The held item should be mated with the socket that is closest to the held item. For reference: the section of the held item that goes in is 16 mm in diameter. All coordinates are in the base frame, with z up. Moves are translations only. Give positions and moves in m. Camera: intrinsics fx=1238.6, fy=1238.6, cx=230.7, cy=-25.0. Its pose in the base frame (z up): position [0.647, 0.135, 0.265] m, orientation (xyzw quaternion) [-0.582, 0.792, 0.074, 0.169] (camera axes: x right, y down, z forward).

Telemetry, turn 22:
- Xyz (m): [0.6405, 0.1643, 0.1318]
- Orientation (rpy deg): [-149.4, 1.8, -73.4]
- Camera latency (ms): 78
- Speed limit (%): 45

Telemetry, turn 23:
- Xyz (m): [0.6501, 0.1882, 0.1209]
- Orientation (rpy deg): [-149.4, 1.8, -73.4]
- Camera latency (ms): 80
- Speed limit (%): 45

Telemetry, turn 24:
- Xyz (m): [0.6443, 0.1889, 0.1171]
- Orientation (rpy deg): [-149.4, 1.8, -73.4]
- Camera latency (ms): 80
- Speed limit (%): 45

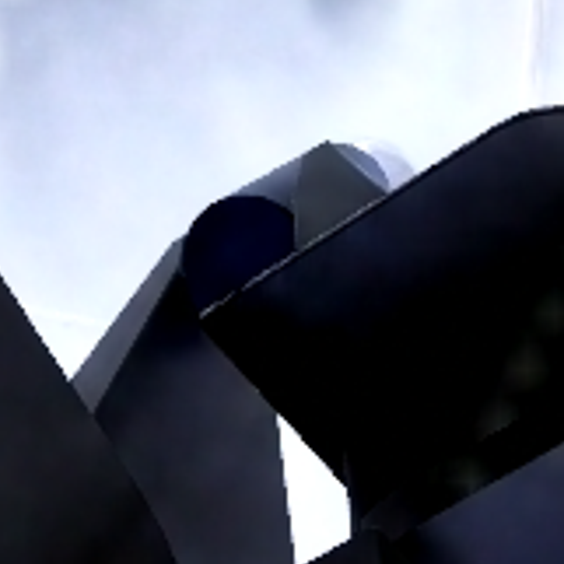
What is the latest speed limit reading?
45%

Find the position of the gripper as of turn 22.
[0.6405, 0.1643, 0.1318]

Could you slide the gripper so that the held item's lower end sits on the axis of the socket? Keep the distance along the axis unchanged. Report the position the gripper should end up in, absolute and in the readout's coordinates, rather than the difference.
[0.6432, 0.1923, 0.1171]

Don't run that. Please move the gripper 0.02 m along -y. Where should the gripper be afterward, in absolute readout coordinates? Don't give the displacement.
[0.6443, 0.1689, 0.1171]
